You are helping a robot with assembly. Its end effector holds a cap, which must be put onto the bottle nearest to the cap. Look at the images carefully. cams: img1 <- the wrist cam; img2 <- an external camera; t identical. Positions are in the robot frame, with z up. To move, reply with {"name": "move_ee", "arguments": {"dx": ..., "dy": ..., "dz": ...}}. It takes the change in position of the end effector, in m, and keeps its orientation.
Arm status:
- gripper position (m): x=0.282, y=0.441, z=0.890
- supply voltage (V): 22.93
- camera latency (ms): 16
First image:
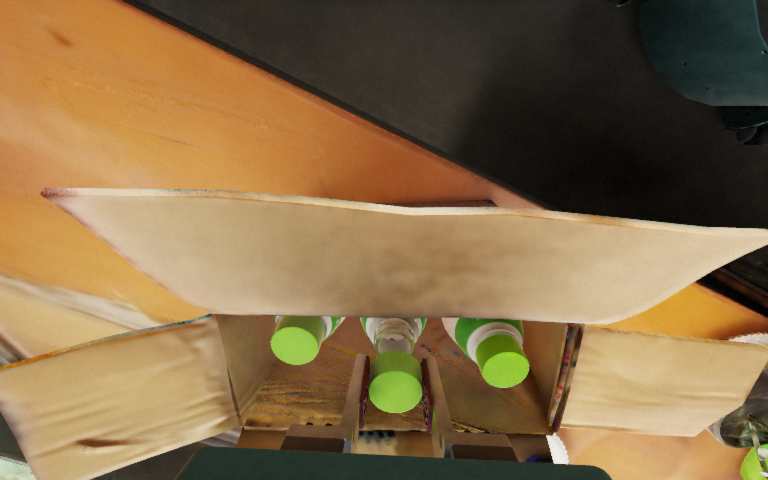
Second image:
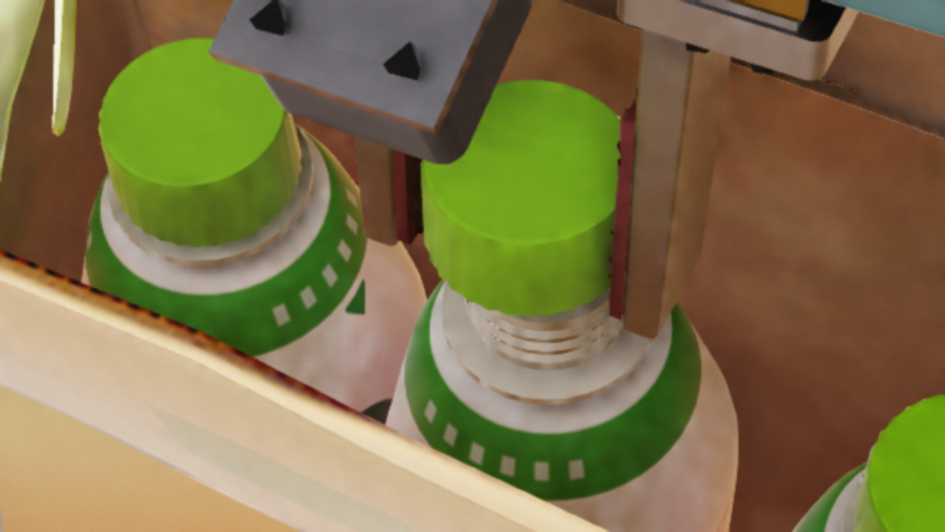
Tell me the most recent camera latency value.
16 ms

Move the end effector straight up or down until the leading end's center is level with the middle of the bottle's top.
{"name": "move_ee", "arguments": {"dx": 0.000, "dy": 0.000, "dz": -0.015}}

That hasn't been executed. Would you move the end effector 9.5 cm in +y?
{"name": "move_ee", "arguments": {"dx": 0.000, "dy": 0.095, "dz": 0.000}}
